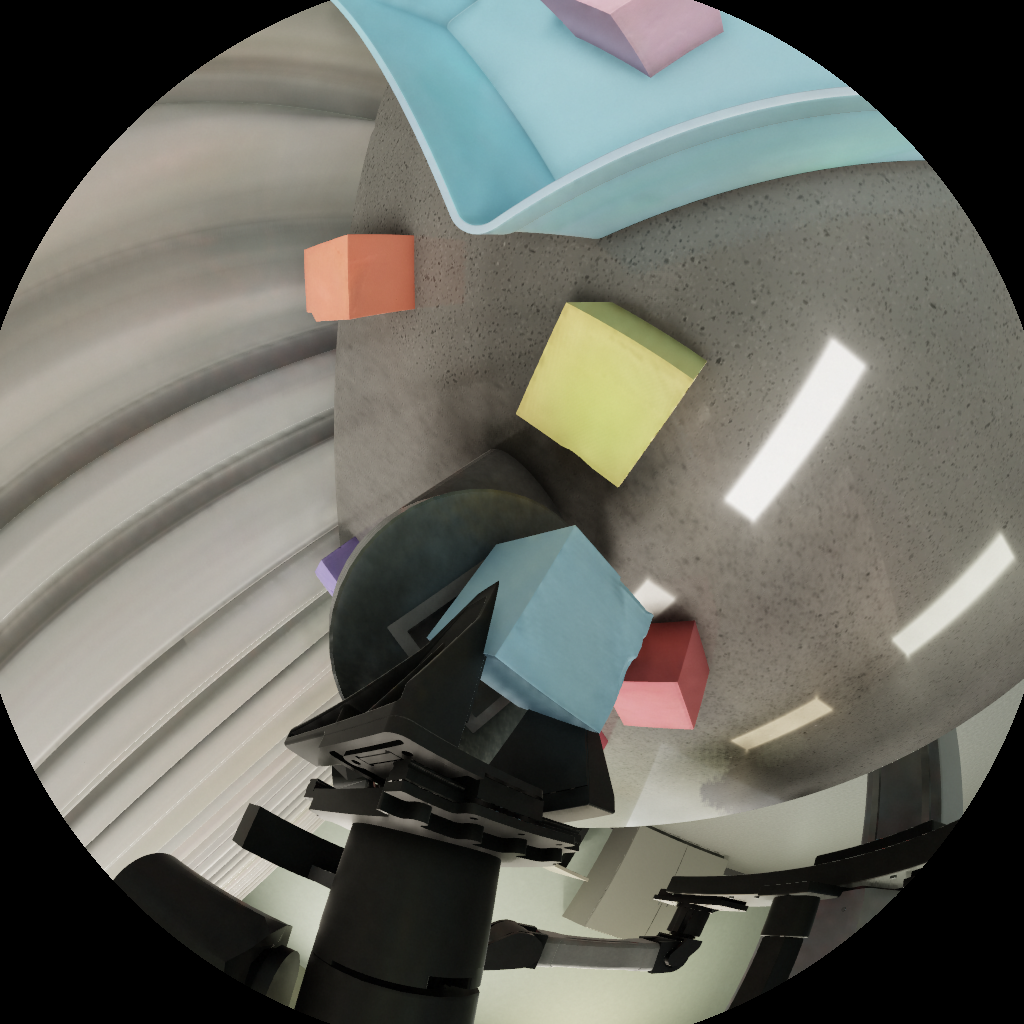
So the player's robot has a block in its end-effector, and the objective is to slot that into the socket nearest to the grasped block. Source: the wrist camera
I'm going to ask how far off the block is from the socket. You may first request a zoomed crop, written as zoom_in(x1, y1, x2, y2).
zoom_in(330, 390, 680, 740)
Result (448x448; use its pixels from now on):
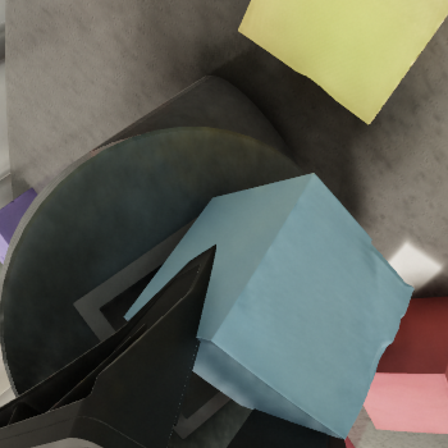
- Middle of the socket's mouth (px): (202, 324)
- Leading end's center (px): (225, 304)
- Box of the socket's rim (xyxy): [98, 220, 288, 419]
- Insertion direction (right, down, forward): [-0.46, 0.04, 0.89]
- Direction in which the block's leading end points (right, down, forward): [-0.56, 0.20, 0.80]
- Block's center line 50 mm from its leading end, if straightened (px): (297, 340)
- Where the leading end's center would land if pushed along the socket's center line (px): (216, 299)
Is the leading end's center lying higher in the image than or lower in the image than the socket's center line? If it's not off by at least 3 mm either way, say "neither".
Higher
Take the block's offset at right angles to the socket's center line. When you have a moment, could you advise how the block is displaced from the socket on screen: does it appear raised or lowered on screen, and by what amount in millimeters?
Raised, 10.3 mm
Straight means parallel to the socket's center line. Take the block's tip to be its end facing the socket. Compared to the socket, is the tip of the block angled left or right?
Left.
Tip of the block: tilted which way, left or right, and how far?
7° to the left
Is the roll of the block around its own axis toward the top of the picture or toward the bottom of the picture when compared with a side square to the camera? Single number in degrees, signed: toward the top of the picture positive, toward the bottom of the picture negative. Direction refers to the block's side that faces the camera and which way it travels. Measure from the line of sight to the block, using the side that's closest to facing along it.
+31
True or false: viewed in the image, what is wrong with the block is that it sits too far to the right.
True
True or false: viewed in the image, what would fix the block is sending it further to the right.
False
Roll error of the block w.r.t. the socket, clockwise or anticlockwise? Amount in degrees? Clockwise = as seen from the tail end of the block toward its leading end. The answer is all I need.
Anticlockwise, 14 deg
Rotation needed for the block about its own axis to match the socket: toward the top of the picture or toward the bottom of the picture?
Up
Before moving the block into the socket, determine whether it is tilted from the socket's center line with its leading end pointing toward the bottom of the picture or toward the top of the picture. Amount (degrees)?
Down, 10 deg
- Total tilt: 12 deg
